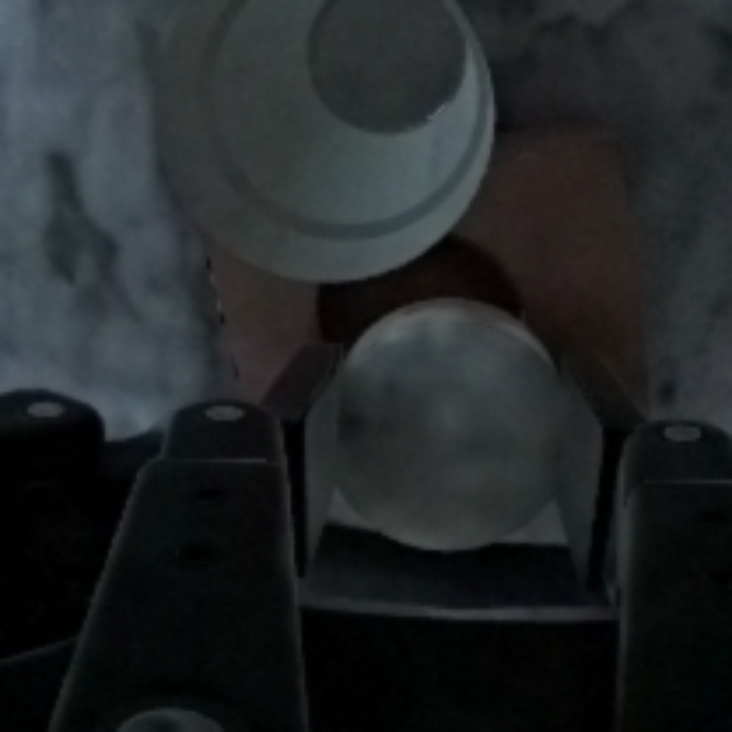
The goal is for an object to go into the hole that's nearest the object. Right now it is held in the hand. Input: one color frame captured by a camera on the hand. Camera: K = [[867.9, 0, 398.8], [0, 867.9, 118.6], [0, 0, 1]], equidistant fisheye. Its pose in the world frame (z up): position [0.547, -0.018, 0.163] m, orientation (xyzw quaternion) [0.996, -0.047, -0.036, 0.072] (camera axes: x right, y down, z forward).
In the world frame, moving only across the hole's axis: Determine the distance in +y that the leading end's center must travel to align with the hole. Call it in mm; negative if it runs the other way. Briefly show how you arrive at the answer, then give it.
Move right ≈ -6.3 mm, along [0.99, -0.15, 0.00]
Move away from the camera ≈ -8.3 mm, along [-0.15, -0.99, 0.00]
y: -6.3 × -0.15 + -8.3 × -0.99 = 9.2 mm
Final answer: 9.2

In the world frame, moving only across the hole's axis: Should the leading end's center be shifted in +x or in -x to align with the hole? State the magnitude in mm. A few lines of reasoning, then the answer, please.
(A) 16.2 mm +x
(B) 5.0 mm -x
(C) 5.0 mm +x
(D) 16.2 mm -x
Move right ≈ -6.3 mm, along [0.99, -0.15, 0.00]
Move away from the camera ≈ -8.3 mm, along [-0.15, -0.99, 0.00]
x: -6.3 × 0.99 + -8.3 × -0.15 = -5.0 mm
Final answer: B

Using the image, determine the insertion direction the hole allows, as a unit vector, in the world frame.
[0.00, 0.00, -1.00]

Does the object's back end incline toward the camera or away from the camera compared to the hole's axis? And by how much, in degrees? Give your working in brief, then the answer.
If it were straight, the object would be seen about 27° from end-on
It's seen about 19° from end-on
Its back end leans 27 - 19 = 8° toward the camera, so its leading end points away from the camera
Final answer: toward, 8 degrees

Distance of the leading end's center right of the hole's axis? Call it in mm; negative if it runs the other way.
6.3

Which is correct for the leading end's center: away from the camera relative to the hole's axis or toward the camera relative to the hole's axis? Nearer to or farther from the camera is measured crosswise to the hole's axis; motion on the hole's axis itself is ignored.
away

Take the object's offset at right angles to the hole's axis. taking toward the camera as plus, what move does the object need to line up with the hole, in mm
+8.3 mm

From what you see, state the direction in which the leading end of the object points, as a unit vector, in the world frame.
[-0.02, -0.14, -0.99]

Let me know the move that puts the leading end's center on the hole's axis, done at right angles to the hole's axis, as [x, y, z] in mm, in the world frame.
[-5.0, 9.1, 0.0]
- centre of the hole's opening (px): (415, 331)
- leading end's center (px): (448, 407)
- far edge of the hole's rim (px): (409, 426)
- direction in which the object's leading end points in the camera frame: [0.06, 0.00, 1.00]
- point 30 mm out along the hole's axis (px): (405, 412)
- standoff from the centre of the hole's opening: 11.6 mm
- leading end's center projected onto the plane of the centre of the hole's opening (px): (449, 377)
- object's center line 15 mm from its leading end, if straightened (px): (446, 453)
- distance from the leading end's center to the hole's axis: 10.4 mm
